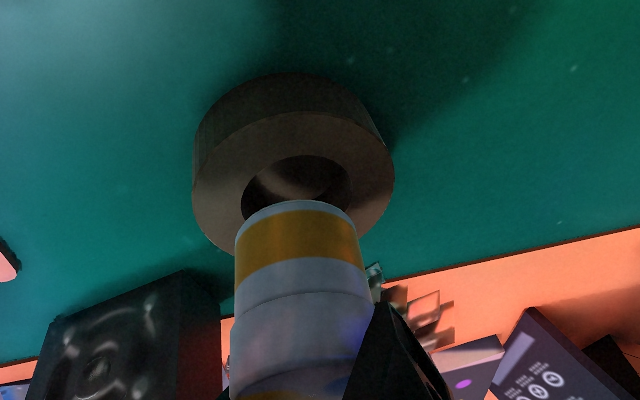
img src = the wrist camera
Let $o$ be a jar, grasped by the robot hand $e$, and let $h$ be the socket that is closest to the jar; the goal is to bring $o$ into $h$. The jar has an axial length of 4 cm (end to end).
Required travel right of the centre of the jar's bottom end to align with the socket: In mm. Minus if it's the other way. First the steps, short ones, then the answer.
Leading end at (295, 237), socket at (297, 200)
Gap along the axis ≈ 14.8 mm
Pushed straight in, it lands at (287, 199)
Its miss has a component of 9.9 px left
Scale that way ≈ 3.51 px/mm
Offset = 9.9 / 3.51 = 2.8 mm
Answer: +2.8
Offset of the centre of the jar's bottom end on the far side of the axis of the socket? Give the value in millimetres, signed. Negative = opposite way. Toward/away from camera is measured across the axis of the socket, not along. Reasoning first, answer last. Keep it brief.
Leading end at (295, 237), socket at (297, 200)
Gap along the axis ≈ 14.8 mm
Pushed straight in, it lands at (287, 199)
Its miss has a component of 4.0 px towards the camera
Scale that way ≈ 2.53 px/mm
Offset = 4.0 / 2.53 = 1.6 mm
Answer: -1.6
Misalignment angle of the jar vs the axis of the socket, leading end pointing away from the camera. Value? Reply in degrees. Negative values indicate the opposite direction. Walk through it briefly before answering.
If it were straight, the jar would be seen about 49° from end-on
It's seen about 53° from end-on
Its rear end leans 53 - 49 = 4° away from the camera, so its leading end points towards the camera
Answer: -4
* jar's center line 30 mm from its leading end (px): (306, 350)
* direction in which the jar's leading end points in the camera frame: [-0.11, -0.74, 0.66]
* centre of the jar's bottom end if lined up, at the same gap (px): (307, 239)
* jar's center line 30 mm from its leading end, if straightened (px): (318, 342)
